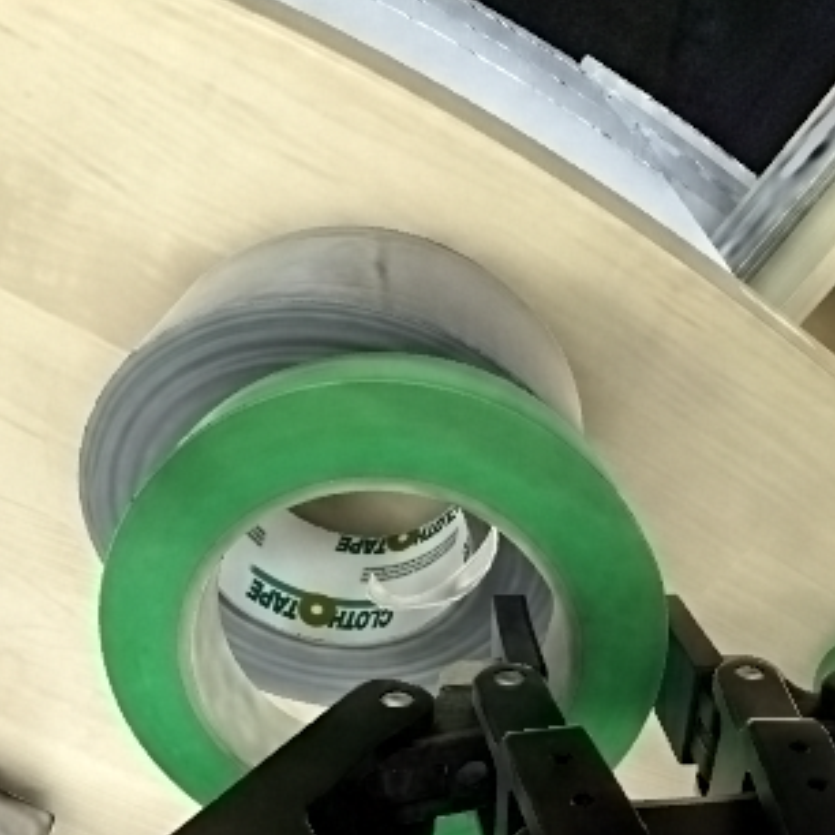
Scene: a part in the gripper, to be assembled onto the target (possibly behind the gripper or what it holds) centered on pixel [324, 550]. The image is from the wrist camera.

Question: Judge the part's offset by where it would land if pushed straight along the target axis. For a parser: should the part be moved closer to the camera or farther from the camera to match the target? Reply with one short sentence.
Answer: It should be moved farther from the camera.
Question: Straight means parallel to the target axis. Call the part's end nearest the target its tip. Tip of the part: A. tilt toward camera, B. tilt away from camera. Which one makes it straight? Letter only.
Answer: A
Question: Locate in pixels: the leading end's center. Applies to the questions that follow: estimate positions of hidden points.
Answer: (380,610)
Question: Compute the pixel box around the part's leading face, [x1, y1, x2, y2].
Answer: [135, 354, 639, 798]
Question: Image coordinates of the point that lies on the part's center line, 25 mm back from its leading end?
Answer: (370,672)
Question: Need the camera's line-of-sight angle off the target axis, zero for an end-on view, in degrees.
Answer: 44 degrees
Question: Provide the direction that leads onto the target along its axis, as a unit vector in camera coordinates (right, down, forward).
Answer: [0.03, -0.63, 0.78]
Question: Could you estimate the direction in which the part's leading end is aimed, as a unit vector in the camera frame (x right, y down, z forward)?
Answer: [-0.04, -0.37, 0.93]
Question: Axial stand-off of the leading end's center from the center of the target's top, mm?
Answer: 26.1 mm
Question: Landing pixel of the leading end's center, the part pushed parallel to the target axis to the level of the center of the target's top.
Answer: (393,534)
